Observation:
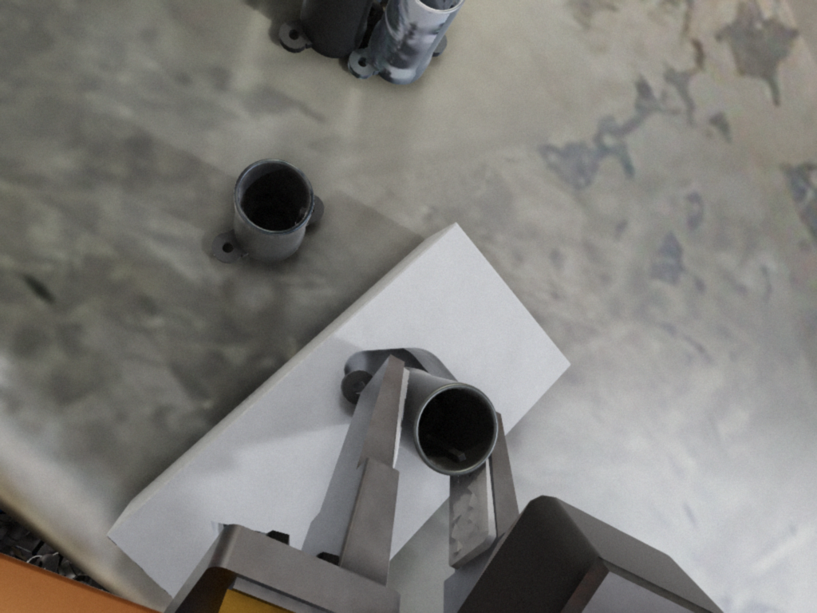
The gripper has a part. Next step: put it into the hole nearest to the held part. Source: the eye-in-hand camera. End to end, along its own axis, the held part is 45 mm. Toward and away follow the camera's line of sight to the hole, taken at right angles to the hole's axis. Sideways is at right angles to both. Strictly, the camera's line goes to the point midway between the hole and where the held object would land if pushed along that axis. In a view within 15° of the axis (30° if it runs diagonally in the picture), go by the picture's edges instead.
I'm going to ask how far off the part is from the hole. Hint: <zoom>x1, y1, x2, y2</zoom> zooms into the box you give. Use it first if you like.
<zoom>280, 260, 520, 500</zoom>
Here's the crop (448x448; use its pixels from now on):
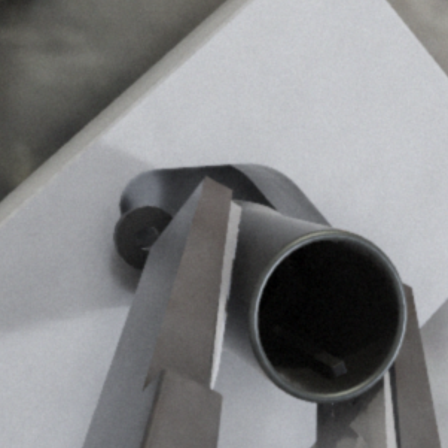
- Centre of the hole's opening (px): (244, 239)
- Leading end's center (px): (229, 271)
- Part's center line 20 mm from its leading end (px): (267, 288)
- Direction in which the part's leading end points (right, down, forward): [-0.29, 0.06, 0.96]
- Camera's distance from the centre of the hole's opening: 16.7 cm
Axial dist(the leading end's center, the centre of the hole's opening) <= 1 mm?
Yes
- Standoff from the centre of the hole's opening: 0 mm
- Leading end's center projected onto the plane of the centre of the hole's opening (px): (228, 270)
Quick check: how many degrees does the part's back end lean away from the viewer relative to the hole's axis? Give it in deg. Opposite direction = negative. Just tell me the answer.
0
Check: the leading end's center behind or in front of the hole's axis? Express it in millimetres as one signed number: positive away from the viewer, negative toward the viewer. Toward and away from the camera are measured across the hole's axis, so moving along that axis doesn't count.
-1
